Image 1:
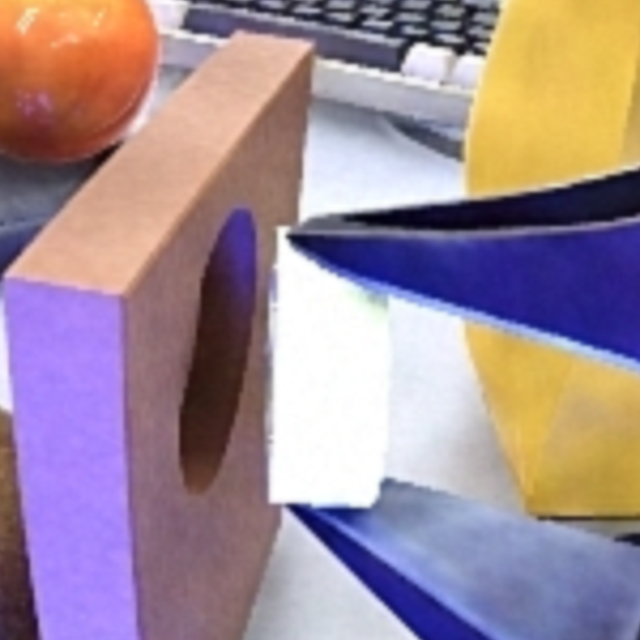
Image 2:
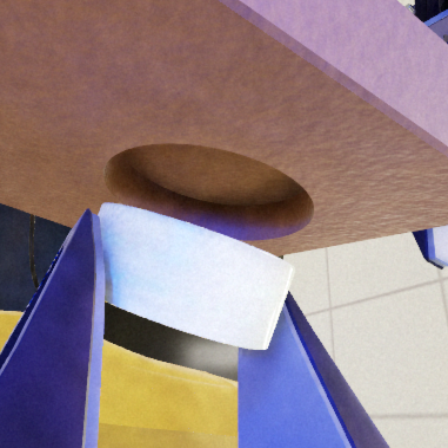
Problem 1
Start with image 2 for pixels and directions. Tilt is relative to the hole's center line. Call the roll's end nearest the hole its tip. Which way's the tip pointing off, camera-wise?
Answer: Toward the camera.

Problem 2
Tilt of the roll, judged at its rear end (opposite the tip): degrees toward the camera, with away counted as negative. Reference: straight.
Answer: -12.5°

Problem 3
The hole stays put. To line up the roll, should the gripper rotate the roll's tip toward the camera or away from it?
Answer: Rotate the tip 12.5° away from the camera.

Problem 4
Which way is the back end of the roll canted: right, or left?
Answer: It's canted left.
